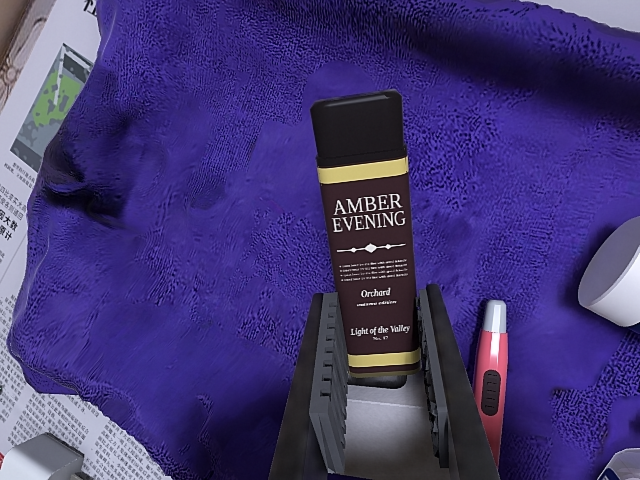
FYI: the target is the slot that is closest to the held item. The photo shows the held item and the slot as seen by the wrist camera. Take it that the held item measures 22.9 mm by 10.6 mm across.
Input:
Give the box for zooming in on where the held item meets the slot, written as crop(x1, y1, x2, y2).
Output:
crop(190, 20, 580, 410)
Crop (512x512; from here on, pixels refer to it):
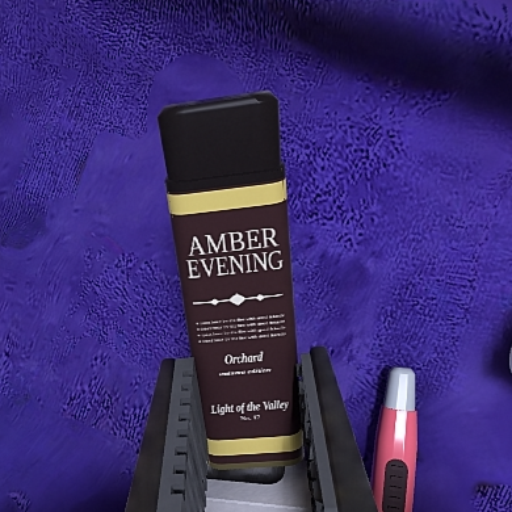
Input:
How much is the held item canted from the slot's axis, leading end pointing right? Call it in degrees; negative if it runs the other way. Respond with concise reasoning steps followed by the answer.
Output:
Leading end at (254, 454)
50 mm back along its center line: (233, 260)
If it were straight, that would be at (237, 272)
The difference has a component of 2.6 px left
At about 5.02 px/mm, that's 2.6 / 5.02 = 0.5 mm
Its rear end leans asin(0.5 / 50) = 1° that way, so its leading end points right
Answer: +1
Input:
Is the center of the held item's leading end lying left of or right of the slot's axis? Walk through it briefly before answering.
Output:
Leading end at (254, 454), slot at (235, 462)
Gap along the axis ≈ 2.1 mm
Pushed straight in, it lands at (255, 460)
Its miss has a component of 20.3 px right
Scale that way ≈ 4.15 px/mm
Offset = 20.3 / 4.15 = 4.9 mm
Answer: right
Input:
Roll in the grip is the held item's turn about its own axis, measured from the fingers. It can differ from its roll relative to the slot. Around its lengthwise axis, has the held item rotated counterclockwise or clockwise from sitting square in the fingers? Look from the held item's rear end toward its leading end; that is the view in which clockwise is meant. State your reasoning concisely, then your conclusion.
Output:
Across its leading end, its midline runs from (207, 457) to (303, 451)
Square in the fingers, that would run from (207, 456) to (303, 452)
So it's rolled about 2° counterclockwise
Answer: counterclockwise
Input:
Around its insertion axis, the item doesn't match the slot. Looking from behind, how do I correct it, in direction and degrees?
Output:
Clockwise by 10°
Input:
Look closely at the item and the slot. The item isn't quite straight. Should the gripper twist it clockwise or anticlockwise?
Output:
clockwise
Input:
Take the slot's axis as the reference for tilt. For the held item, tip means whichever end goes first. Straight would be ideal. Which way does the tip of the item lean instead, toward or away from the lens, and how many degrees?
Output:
Toward the lens, 7°
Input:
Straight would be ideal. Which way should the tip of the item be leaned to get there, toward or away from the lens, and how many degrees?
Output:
Away from the lens, 7°
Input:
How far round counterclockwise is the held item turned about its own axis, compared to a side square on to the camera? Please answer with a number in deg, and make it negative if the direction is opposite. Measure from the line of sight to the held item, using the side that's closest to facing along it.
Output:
-1
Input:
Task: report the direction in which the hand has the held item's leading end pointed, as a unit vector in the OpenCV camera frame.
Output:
[0.14, 0.91, 0.38]
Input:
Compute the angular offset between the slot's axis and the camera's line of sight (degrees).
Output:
43°
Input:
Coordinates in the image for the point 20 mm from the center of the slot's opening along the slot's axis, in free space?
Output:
(227, 399)
